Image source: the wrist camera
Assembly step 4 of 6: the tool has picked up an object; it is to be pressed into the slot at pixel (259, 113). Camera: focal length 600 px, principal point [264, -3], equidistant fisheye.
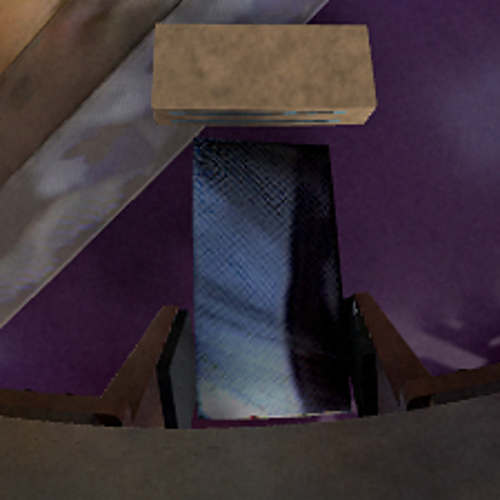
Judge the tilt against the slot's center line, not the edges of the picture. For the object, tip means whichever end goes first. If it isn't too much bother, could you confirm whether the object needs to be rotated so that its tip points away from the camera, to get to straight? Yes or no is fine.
No
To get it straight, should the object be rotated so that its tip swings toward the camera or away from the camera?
Toward the camera
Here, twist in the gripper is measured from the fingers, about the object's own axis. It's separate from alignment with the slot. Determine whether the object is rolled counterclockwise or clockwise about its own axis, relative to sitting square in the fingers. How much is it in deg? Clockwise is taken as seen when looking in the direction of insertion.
11° clockwise
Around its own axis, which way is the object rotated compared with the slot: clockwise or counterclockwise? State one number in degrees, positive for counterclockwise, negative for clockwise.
-4
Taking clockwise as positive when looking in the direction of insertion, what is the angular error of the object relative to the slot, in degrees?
4°
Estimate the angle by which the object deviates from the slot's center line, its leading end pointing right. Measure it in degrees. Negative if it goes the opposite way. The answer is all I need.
-1
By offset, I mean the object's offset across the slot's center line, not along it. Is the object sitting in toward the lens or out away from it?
out
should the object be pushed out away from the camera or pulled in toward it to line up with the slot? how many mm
pulled in toward the camera, 17.0 mm
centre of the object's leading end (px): [261, 140]
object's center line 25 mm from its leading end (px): [265, 211]
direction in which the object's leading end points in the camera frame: [-0.05, -0.71, 0.70]
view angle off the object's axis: 59°
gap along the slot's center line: 3.3 mm
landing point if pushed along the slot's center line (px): [261, 131]
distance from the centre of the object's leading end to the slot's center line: 17.0 mm
